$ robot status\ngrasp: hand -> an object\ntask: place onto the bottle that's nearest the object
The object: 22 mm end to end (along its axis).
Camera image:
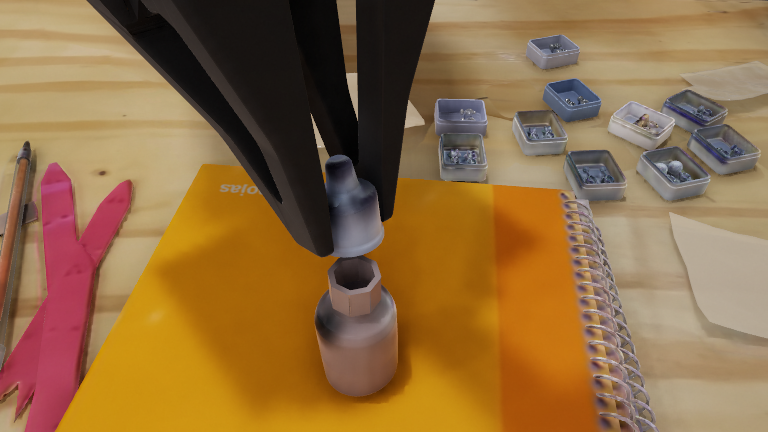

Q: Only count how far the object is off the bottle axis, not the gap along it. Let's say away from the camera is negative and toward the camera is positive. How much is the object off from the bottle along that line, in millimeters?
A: -10.5 mm

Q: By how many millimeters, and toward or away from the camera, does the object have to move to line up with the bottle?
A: 10.5 mm toward the camera.

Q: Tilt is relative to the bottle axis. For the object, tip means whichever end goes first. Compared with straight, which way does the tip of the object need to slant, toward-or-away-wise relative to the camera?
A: Away from the camera

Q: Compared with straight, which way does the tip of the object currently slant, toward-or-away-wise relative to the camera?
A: Toward the camera

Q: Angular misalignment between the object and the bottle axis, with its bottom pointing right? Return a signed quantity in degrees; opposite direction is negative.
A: +5.8

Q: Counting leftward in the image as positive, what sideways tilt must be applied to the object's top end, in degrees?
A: -5.8°
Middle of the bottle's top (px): (354, 274)
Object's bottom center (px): (350, 237)
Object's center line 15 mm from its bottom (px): (341, 185)
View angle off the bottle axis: 40.7°
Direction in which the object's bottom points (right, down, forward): [0.10, 0.82, 0.56]
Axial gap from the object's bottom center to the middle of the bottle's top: 1.7 mm
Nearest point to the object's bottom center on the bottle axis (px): (354, 269)
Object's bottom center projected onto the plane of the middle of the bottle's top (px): (350, 242)
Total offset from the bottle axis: 10.5 mm
